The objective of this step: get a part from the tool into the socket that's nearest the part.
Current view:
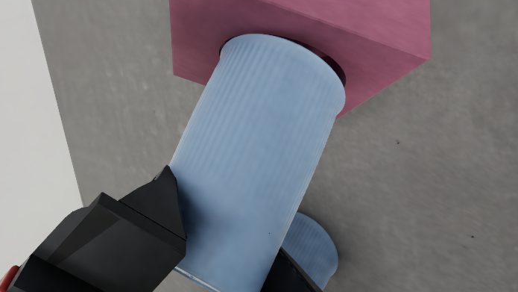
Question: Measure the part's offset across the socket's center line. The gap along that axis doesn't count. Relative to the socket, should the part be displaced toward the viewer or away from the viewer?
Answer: Away from the viewer
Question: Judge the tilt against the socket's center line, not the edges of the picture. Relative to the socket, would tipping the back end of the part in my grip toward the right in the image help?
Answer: Yes
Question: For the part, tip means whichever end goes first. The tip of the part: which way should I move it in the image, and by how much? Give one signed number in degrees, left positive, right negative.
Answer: 8°
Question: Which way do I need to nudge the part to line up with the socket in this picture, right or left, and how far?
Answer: Left, 1 mm
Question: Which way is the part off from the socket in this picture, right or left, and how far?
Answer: Right, 1 mm
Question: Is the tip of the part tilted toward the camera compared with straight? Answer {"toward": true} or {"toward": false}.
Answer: {"toward": false}
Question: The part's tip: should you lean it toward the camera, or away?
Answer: toward
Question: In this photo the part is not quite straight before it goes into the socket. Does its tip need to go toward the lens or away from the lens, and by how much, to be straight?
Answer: Toward the lens, 8°
